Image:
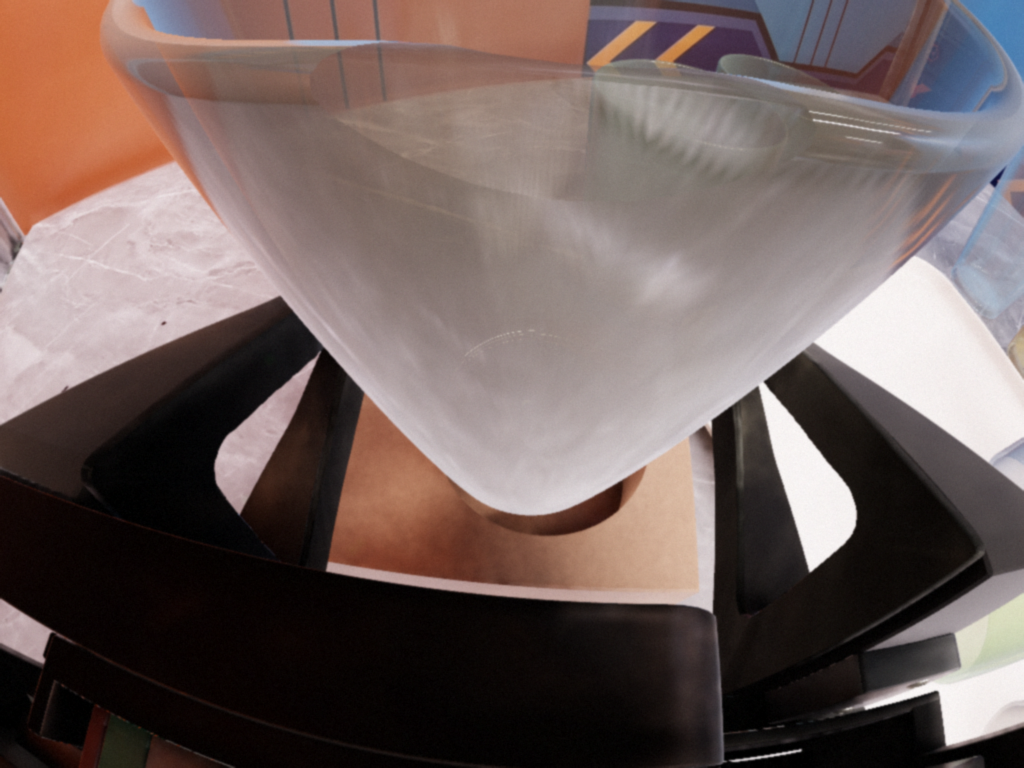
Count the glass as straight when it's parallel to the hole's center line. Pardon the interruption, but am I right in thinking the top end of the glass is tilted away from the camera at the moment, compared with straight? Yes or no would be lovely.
No
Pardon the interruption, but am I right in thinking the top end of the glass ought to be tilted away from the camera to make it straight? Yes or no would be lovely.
Yes
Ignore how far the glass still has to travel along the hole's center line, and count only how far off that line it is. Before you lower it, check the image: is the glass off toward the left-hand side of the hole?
Yes
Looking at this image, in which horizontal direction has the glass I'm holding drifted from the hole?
To the left.
